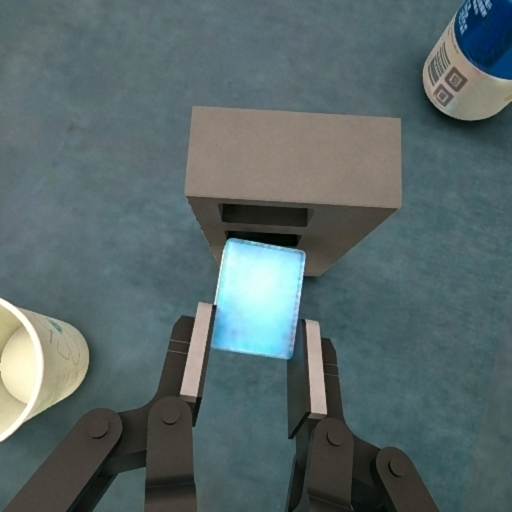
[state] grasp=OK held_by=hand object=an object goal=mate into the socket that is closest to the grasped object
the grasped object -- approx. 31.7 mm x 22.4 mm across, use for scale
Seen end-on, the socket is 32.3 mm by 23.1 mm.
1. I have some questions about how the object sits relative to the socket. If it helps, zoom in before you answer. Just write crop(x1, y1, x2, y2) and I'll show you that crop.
crop(170, 180, 390, 400)
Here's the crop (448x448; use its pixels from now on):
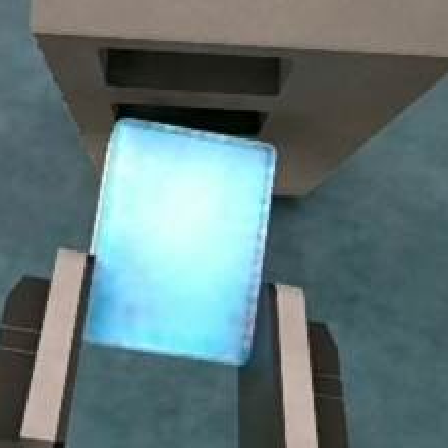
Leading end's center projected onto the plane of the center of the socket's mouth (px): (191, 110)
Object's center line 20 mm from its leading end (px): (175, 236)
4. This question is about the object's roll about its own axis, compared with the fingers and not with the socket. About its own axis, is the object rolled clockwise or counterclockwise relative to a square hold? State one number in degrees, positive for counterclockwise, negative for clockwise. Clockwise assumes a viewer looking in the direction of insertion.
-1
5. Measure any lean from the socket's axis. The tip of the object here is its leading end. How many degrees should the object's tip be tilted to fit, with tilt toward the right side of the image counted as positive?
-5°
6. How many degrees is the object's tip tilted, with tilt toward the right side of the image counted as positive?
5°
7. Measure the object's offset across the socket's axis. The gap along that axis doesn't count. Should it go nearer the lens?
No
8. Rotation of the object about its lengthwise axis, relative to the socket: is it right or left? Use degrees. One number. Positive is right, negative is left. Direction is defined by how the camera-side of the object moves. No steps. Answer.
8
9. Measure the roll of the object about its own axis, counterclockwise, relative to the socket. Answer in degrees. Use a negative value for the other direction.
-8
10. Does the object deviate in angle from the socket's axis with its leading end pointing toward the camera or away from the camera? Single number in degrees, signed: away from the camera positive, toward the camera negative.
0
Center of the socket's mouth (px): (188, 120)
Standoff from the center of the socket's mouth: 6 mm
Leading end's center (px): (189, 139)
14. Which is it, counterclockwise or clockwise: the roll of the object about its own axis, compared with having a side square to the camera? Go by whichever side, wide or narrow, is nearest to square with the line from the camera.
Clockwise
